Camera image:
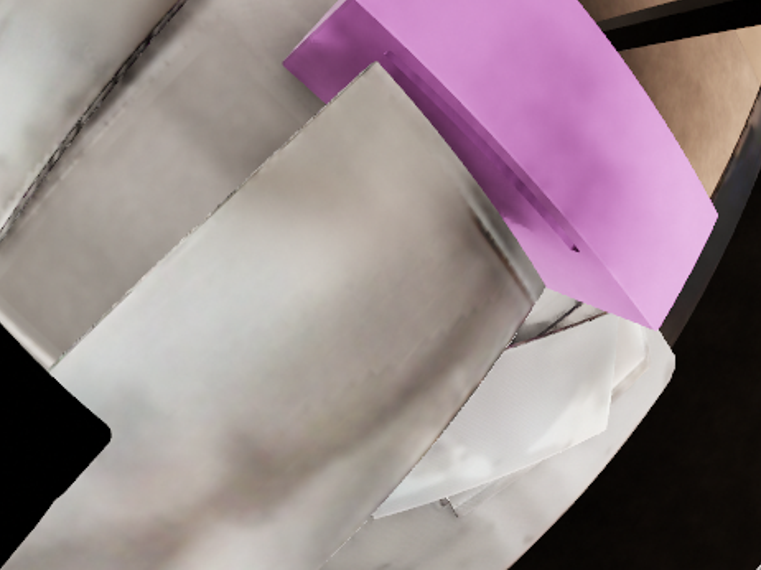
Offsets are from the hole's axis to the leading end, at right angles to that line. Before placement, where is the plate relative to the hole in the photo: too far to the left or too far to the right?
It's too far to the left.
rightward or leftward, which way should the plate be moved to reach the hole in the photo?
rightward
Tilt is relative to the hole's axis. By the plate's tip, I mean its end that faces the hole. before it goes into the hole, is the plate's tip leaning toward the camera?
no
